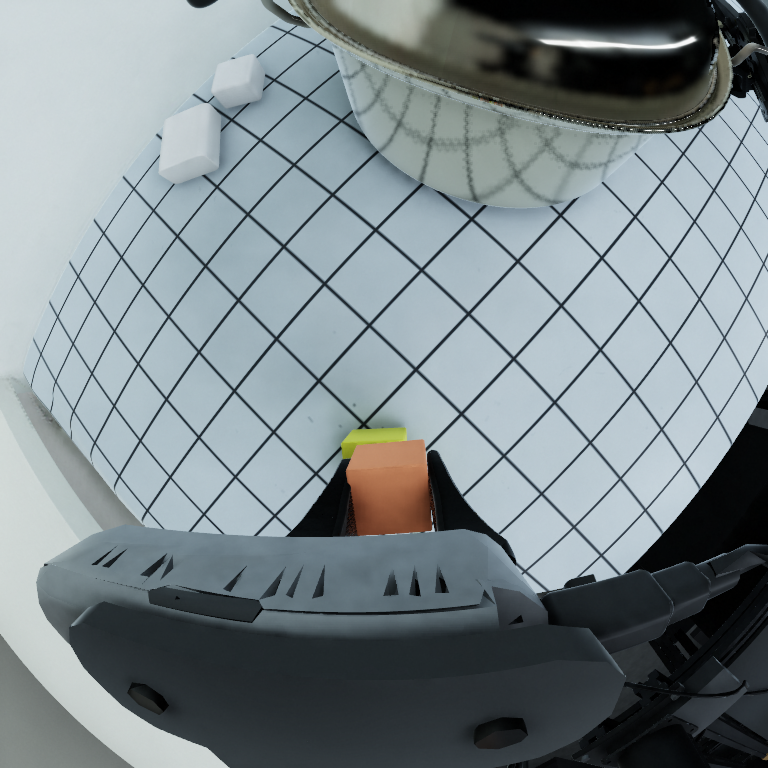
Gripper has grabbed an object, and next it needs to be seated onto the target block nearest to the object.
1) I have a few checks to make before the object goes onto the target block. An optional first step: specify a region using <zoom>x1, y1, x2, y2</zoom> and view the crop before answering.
<zoom>330, 390, 500, 560</zoom>
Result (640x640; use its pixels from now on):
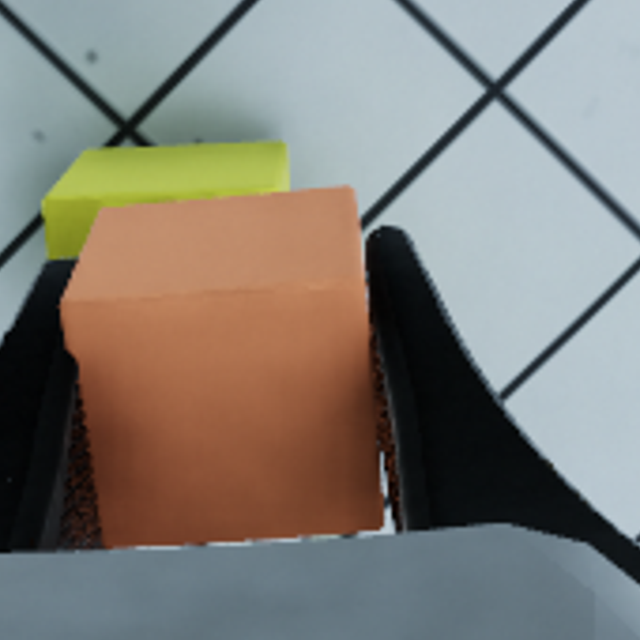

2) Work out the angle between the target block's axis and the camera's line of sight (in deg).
20°

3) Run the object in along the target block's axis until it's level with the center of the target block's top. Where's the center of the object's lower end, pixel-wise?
[242, 292]

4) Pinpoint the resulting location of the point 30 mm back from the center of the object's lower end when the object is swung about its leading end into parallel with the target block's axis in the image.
[221, 390]

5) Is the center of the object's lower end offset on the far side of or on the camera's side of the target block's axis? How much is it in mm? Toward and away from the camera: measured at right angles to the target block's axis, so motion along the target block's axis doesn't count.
Camera's side, 5.7 mm

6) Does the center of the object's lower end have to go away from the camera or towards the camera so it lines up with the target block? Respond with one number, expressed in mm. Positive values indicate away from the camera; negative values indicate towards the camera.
5.7

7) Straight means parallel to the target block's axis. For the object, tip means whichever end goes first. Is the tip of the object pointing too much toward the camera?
Yes

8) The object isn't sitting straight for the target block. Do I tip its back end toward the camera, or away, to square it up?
Toward

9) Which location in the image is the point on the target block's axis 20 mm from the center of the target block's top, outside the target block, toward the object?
[148, 357]

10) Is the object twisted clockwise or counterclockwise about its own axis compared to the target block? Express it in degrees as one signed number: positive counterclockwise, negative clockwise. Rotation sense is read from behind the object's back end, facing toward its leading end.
3

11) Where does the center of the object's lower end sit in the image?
[238, 309]

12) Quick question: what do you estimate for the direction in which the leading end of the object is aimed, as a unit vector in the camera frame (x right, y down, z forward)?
[0.07, -0.17, 0.98]

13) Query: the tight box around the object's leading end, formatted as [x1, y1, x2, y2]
[97, 181, 374, 426]
